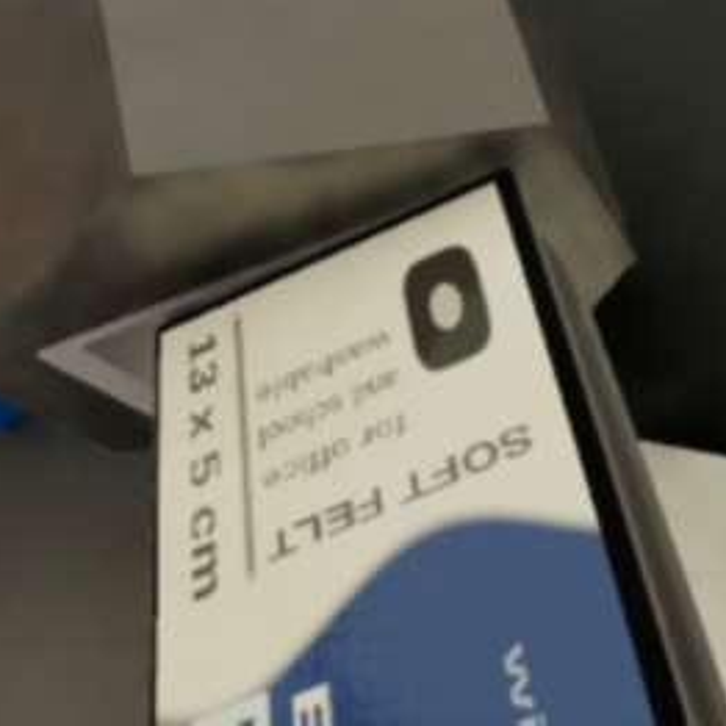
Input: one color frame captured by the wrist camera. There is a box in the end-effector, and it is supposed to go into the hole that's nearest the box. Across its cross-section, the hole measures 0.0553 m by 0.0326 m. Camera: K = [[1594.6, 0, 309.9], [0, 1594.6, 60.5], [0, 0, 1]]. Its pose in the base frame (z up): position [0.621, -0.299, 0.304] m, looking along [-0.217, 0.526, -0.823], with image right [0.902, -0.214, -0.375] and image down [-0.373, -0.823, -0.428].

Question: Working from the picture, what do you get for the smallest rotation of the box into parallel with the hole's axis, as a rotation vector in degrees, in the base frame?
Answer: [28, 0, -4]

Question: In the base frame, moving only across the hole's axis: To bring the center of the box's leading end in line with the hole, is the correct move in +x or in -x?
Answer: -x

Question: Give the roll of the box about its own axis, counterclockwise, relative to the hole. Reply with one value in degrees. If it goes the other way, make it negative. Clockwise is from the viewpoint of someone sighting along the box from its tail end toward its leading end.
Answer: 0

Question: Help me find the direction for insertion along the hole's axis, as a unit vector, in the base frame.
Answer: [0.00, 1.00, 0.00]

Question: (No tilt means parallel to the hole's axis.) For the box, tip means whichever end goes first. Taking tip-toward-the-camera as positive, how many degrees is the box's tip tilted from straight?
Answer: -28 degrees

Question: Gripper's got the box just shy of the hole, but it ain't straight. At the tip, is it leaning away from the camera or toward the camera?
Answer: Away

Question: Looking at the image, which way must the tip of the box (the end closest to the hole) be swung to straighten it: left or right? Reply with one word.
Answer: left

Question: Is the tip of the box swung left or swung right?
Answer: It's swung right.

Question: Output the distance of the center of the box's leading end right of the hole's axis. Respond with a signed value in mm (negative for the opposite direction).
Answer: 9.4

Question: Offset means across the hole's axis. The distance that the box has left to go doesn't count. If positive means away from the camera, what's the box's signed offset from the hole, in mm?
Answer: -12.7 mm

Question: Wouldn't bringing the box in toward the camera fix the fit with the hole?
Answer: No
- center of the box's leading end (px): (375, 318)
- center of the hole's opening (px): (303, 313)
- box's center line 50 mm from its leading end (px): (427, 623)
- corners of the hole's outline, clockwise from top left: (77, 346), (447, 204), (515, 282), (182, 405)
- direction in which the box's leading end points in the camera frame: [-0.08, -0.51, 0.86]
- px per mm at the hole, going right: 7.0
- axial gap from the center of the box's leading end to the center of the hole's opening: 8.6 mm
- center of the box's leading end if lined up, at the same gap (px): (316, 369)
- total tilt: 28°
